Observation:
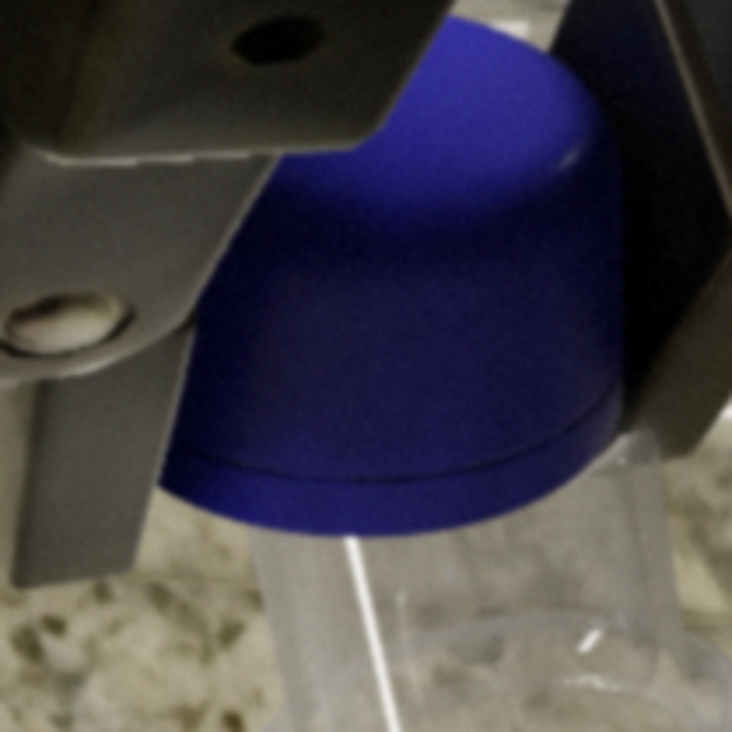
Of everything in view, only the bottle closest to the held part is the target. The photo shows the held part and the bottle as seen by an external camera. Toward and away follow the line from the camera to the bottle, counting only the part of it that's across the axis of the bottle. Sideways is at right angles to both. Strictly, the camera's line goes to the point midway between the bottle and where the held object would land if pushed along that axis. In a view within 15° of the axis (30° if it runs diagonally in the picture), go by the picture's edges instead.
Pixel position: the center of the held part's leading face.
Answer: (368, 391)
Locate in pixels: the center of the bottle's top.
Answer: (447, 440)
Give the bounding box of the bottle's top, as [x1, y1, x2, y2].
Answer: [235, 364, 651, 528]
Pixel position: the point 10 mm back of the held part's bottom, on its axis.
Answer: (363, 248)
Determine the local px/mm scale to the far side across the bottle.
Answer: 6.0
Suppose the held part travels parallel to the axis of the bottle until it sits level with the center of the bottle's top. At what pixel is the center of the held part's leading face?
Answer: (382, 461)
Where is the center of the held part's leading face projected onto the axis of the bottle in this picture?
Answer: (434, 371)
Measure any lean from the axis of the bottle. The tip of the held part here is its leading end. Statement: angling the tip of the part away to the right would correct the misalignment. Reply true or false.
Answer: true
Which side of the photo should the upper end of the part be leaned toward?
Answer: The left.
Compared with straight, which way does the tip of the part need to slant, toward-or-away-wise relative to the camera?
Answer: Toward the camera
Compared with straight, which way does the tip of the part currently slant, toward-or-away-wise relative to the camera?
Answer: Away from the camera
